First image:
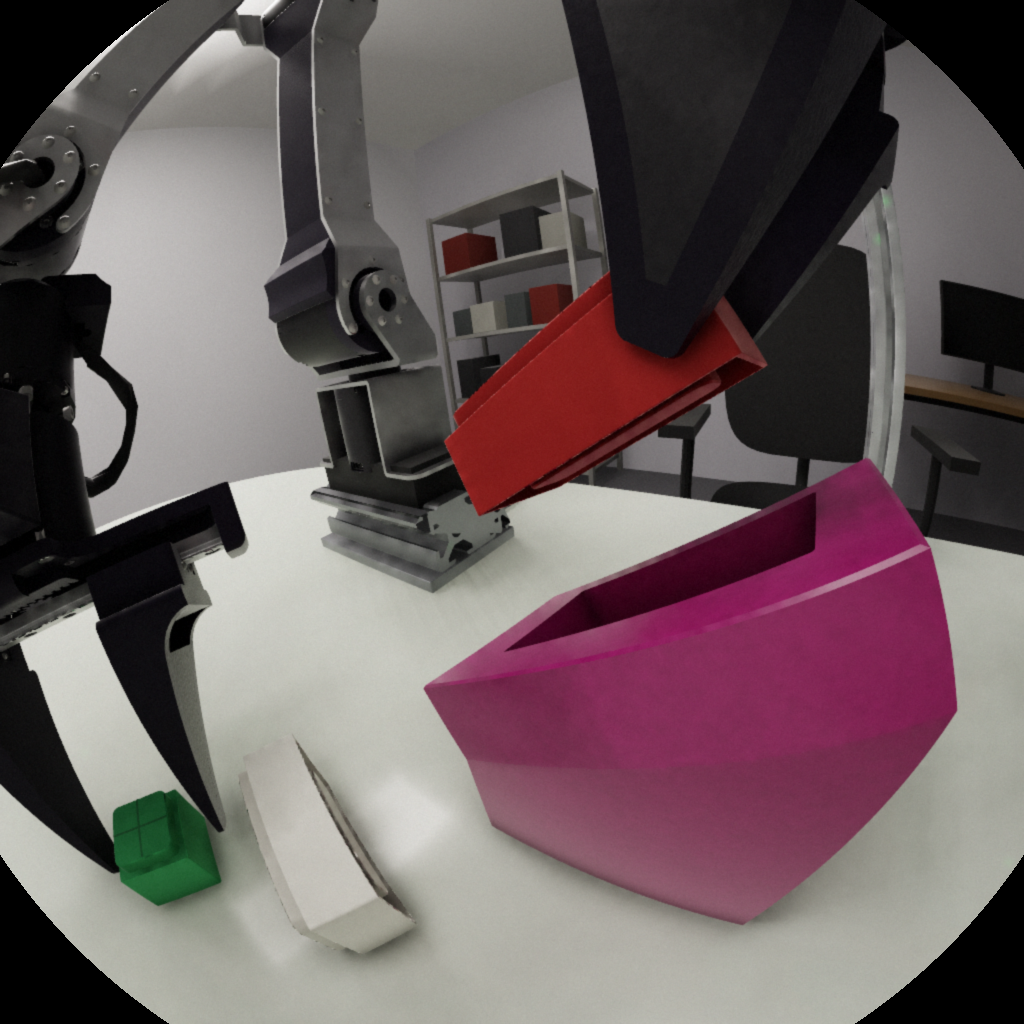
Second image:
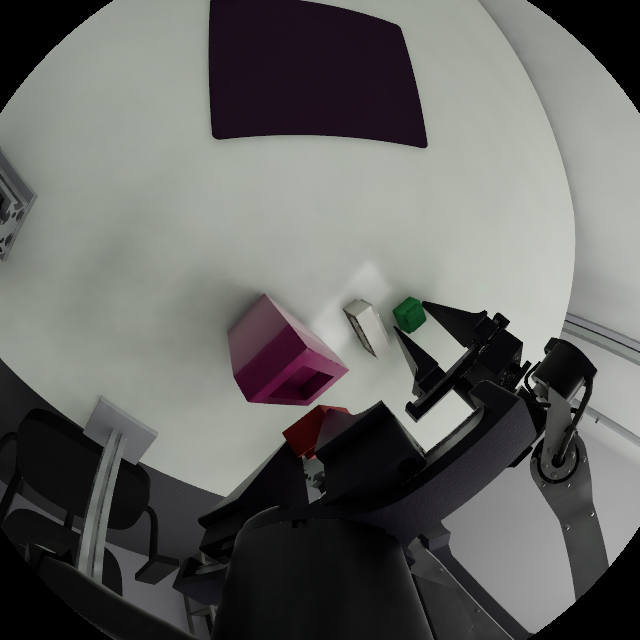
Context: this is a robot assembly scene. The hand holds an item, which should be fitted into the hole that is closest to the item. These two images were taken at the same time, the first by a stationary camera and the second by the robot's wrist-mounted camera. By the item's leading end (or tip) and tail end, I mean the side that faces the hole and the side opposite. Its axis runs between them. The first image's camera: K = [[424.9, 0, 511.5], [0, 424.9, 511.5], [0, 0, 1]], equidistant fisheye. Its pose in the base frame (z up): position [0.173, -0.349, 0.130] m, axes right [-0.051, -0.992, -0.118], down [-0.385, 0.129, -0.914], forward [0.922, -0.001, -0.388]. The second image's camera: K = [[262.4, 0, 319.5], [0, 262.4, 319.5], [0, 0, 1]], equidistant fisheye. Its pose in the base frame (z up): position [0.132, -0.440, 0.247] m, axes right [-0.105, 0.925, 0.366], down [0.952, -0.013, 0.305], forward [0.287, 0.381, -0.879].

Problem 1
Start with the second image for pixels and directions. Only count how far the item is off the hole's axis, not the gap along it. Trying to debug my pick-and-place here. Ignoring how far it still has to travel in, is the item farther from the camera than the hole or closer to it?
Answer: Closer
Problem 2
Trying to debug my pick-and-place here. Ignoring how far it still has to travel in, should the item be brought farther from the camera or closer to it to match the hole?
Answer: Farther
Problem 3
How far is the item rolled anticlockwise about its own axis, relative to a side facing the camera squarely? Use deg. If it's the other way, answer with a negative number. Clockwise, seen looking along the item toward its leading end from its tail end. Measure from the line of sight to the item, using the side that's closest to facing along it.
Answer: 18
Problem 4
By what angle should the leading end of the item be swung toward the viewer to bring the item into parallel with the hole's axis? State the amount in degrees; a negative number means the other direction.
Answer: 1
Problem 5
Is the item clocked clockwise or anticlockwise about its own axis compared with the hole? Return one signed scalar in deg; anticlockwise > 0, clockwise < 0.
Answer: -1
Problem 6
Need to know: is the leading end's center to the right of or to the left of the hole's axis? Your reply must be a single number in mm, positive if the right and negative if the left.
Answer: -7.1
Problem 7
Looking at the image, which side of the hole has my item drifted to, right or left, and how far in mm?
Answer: Left, 7.1 mm
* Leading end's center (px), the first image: [622, 440]
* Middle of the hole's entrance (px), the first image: [659, 579]
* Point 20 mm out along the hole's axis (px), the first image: [613, 489]
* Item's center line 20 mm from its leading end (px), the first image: [576, 358]
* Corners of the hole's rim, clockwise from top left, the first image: [502, 652], [582, 591], [815, 491], [814, 550]
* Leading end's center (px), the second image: [318, 419]
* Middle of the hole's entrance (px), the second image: [304, 385]
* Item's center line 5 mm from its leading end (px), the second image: [321, 424]
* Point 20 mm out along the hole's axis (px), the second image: [319, 406]
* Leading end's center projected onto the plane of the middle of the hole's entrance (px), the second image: [297, 390]
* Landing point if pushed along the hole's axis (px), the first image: [685, 561]
